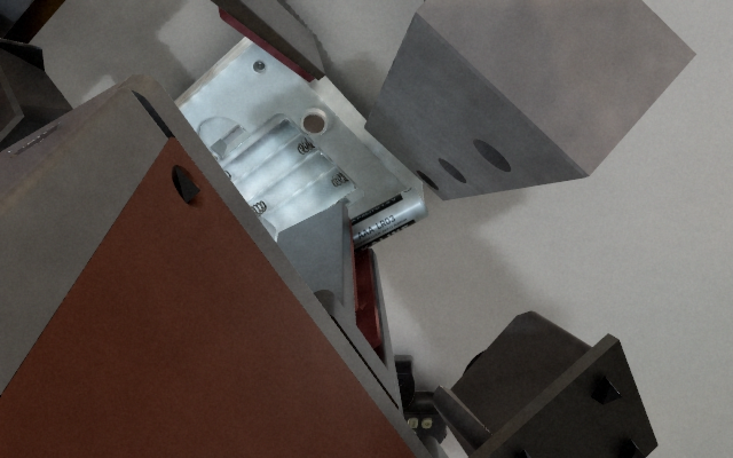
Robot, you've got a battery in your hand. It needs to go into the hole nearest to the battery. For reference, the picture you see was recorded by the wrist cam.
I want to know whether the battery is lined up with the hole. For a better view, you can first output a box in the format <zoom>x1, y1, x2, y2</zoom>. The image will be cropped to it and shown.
<zoom>330, 100, 530, 300</zoom>
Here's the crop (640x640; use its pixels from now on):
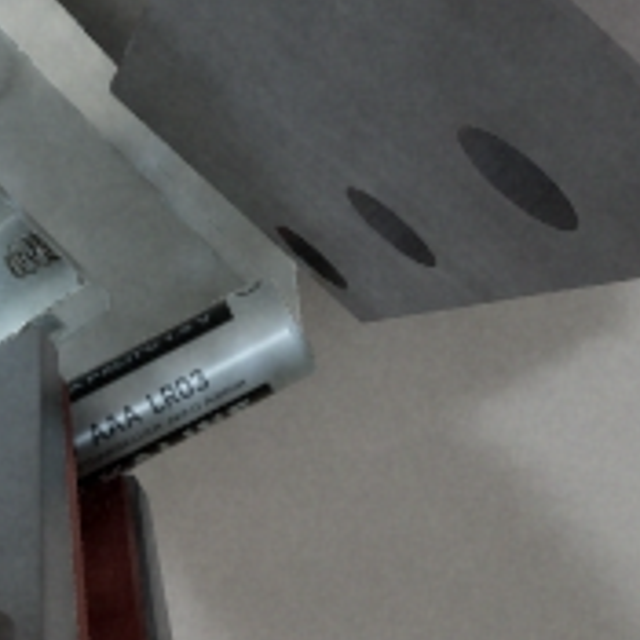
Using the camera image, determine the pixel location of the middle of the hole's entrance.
(390, 227)
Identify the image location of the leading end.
(297, 320)
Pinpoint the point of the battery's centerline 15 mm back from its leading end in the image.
(155, 394)
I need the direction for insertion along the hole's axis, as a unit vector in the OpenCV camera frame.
[0.67, -0.74, 0.04]
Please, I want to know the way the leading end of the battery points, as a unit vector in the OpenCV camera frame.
[0.88, -0.46, -0.13]
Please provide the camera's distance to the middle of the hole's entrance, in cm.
16.9 cm
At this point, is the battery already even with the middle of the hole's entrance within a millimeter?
No
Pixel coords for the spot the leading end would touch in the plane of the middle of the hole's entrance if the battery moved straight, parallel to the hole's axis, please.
(385, 222)
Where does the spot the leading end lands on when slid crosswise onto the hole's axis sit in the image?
(303, 325)
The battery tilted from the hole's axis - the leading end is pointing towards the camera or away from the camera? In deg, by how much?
9° towards
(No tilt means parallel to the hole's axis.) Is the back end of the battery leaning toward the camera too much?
No
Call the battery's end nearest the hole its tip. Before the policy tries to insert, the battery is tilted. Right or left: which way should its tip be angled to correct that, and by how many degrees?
Left, 21 degrees
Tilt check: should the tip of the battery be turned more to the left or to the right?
left
